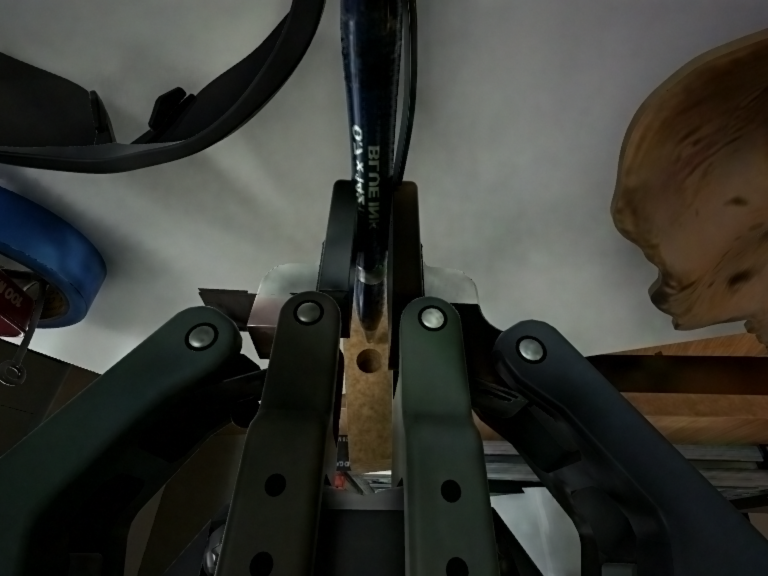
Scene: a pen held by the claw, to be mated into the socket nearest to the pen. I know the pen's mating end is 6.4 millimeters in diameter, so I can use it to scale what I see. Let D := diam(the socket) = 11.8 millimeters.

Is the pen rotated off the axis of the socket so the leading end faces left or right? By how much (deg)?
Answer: 1° left
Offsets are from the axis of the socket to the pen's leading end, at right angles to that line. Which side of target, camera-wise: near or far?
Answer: Far.
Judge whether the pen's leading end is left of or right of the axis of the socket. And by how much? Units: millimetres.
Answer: 0.4 mm right
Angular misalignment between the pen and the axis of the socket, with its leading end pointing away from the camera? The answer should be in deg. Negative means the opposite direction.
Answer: 0
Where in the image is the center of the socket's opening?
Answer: [369, 360]
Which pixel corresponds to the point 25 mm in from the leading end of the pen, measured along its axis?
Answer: [370, 312]
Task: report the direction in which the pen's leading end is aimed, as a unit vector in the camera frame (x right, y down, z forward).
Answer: [-0.03, 0.56, 0.82]
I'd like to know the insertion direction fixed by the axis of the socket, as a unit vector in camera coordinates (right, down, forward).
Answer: [-0.02, 0.57, 0.82]
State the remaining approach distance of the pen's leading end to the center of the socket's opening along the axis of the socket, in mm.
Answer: 5.0 mm
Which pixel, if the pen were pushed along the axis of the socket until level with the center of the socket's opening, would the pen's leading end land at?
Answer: [369, 346]
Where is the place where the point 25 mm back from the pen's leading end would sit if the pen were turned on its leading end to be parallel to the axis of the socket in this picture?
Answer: [368, 312]
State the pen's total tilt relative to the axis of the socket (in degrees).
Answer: 1
